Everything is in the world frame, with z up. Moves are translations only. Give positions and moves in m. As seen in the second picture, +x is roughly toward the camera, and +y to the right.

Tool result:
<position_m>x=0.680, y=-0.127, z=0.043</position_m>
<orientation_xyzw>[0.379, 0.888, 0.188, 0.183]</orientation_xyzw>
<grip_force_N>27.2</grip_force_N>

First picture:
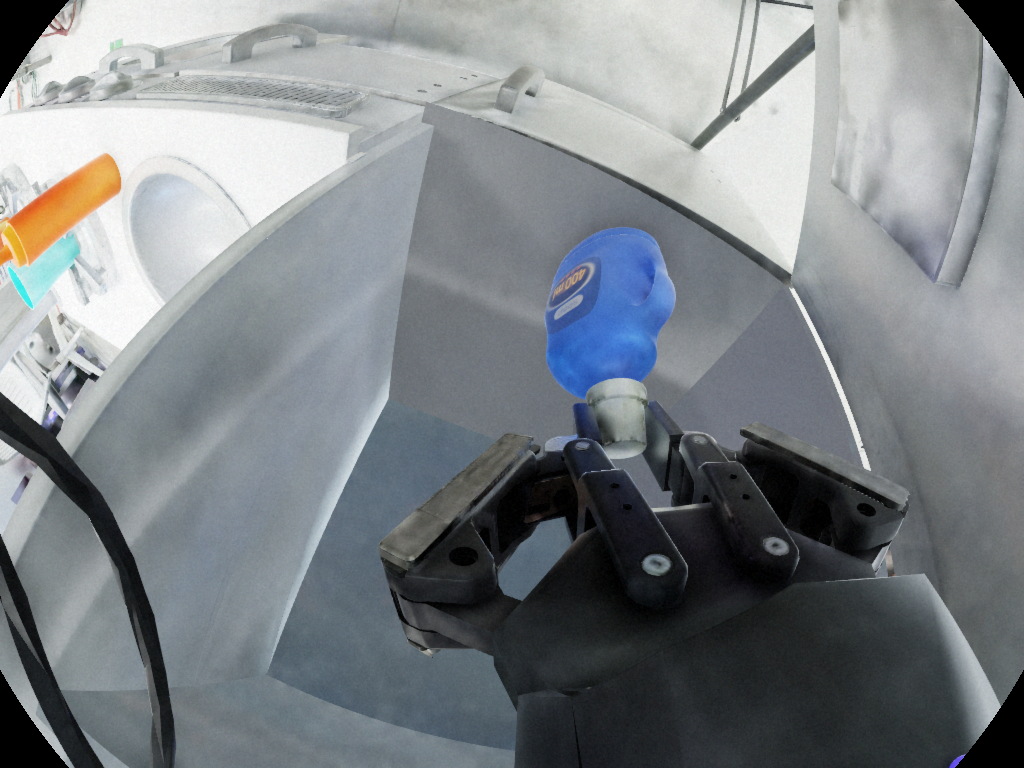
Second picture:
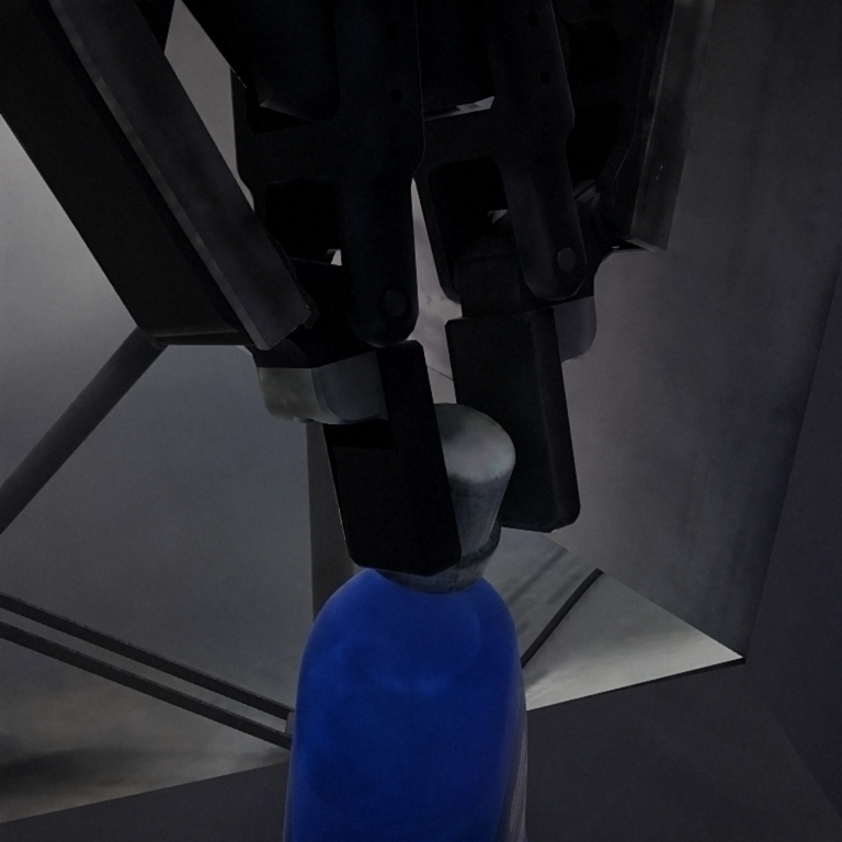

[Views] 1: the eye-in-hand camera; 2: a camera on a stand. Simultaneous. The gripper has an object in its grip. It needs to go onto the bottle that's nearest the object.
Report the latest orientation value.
[0.379, 0.888, 0.188, 0.183]

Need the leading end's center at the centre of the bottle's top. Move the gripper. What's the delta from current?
x=0.007, y=-0.001, z=-0.008

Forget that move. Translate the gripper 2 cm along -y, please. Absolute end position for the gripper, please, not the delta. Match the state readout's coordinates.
x=0.680, y=-0.147, z=0.043
